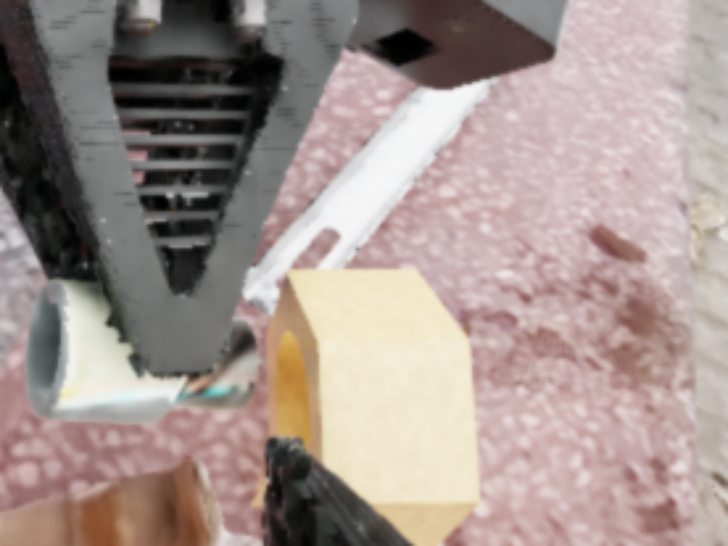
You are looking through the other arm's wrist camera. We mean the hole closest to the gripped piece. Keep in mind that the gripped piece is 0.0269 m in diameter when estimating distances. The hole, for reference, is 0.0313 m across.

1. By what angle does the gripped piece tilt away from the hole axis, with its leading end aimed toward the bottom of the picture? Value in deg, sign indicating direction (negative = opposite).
4

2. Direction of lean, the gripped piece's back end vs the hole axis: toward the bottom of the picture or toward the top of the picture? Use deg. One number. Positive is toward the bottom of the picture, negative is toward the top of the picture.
-4

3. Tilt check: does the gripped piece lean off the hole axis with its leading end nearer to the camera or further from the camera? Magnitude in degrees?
20 deg further

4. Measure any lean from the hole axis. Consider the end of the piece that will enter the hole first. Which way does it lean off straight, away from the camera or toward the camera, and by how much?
Away from the camera, 20°
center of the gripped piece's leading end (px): (237, 363)
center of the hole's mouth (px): (291, 407)
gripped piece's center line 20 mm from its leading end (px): (150, 356)
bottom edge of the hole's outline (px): (295, 486)
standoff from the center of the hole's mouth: 11.0 mm
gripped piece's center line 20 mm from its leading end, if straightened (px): (142, 364)
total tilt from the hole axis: 20 deg
